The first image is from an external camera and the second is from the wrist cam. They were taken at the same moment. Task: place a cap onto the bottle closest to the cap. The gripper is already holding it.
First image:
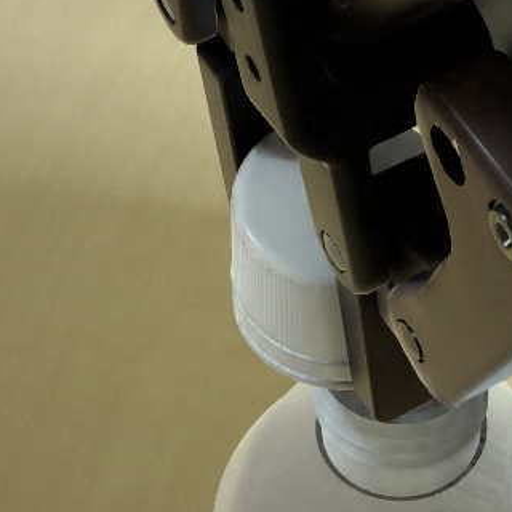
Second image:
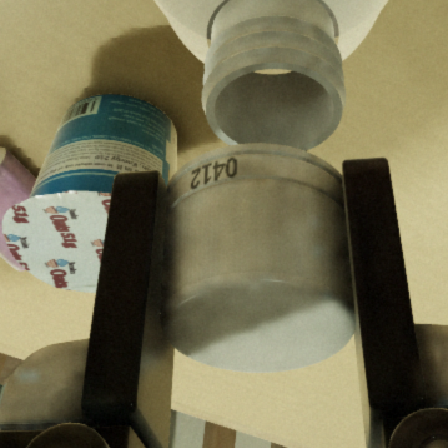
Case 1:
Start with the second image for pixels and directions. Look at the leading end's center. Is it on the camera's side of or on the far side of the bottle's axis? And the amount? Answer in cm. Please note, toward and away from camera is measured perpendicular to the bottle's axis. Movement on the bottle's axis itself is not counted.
0.67 cm to the far side

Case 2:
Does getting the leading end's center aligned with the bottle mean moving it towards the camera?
Yes

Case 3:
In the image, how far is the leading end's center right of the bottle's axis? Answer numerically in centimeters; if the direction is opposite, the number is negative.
-0.30
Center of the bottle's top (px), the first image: (401, 352)
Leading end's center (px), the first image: (348, 294)
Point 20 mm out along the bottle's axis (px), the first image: (400, 273)
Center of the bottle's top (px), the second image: (273, 112)
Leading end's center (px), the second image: (257, 203)
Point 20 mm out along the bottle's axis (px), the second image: (275, 203)
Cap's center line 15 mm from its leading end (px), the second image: (257, 281)
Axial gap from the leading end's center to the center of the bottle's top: 1.52 cm
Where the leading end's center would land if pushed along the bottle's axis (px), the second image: (257, 136)
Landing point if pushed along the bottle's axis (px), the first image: (351, 353)
